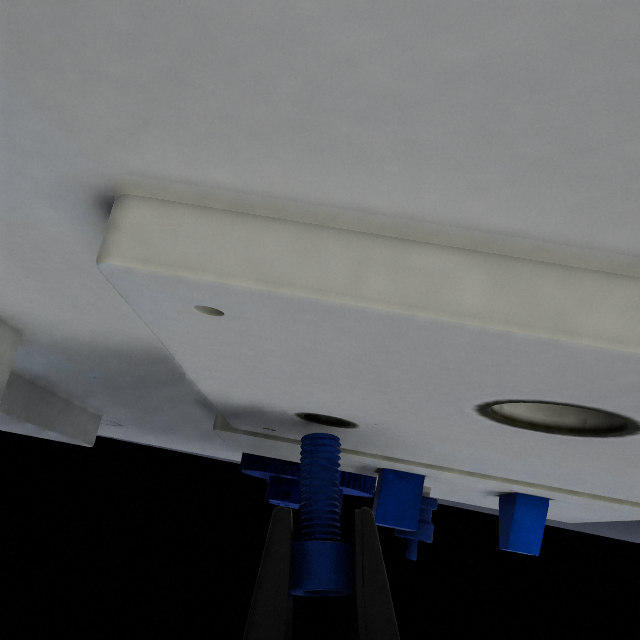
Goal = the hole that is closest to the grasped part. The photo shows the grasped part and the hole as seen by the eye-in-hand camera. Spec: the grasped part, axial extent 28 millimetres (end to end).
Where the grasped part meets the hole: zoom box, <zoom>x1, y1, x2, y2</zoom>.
<zoom>200, 350, 420, 570</zoom>
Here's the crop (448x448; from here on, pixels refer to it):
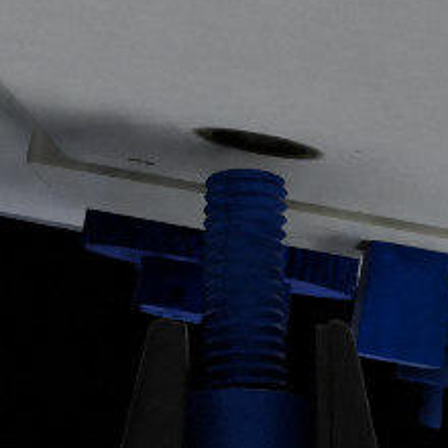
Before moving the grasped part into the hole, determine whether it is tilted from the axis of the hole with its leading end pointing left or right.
Left
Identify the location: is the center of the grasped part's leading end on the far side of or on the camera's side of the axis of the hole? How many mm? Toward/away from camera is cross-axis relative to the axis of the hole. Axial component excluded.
Far side, 2.4 mm
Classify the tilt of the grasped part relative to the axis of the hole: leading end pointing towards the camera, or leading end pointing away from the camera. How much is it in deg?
Away, 11 degrees
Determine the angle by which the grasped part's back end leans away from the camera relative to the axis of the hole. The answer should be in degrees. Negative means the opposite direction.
-11
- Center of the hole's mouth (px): (258, 143)
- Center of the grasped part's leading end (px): (246, 181)
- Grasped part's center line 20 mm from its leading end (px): (246, 398)
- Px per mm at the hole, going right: 10.6
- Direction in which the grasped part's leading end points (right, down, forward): [0.00, -0.88, 0.47]
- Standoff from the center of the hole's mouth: 3.4 mm
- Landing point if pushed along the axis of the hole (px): (252, 146)
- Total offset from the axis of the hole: 2.5 mm
